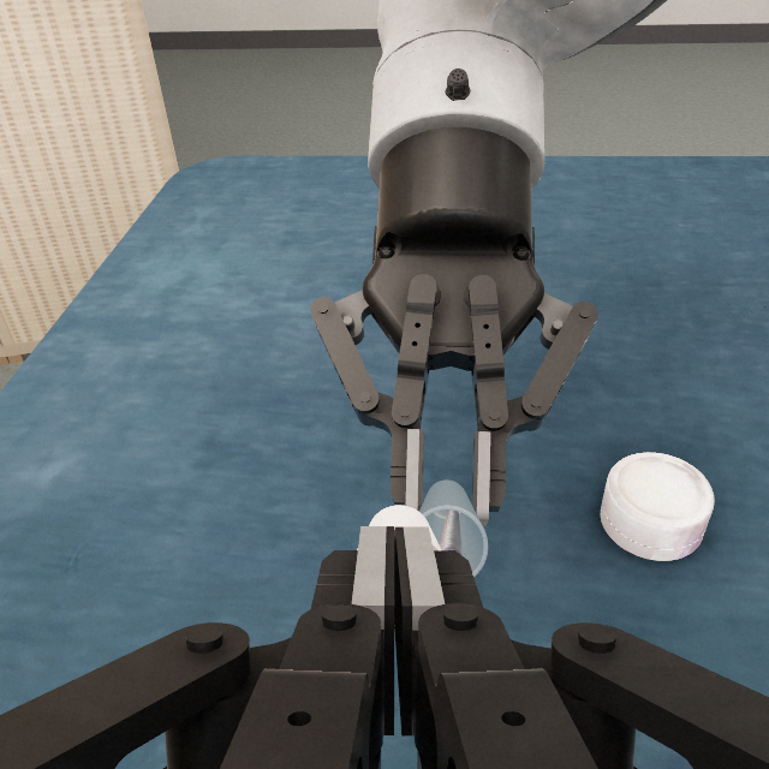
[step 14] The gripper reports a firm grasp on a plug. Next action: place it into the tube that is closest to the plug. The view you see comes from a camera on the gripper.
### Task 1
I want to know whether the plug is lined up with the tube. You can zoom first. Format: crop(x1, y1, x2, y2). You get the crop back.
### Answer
crop(270, 380, 540, 650)
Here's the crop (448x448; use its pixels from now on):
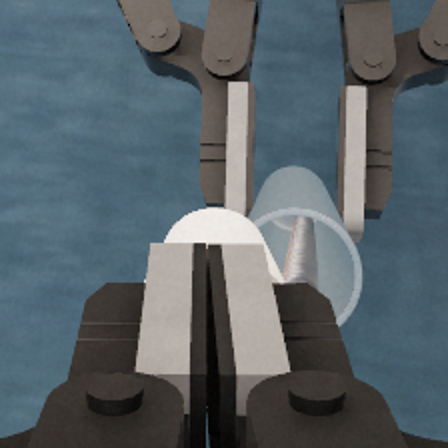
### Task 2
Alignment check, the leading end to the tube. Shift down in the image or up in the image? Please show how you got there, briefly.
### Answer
Leading end at (214, 257), tube at (295, 275)
Gap along the axis ≈ 20.4 mm
Pushed straight in, it lands at (221, 244)
Its miss has a component of 30.3 px up in the image
Scale that way ≈ 6.36 px/mm
Offset = 30.3 / 6.36 = 4.8 mm
=> down
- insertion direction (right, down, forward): [0.07, 0.10, 0.99]
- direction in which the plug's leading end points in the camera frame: [0.02, -0.16, 0.99]
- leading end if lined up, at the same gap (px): (296, 291)
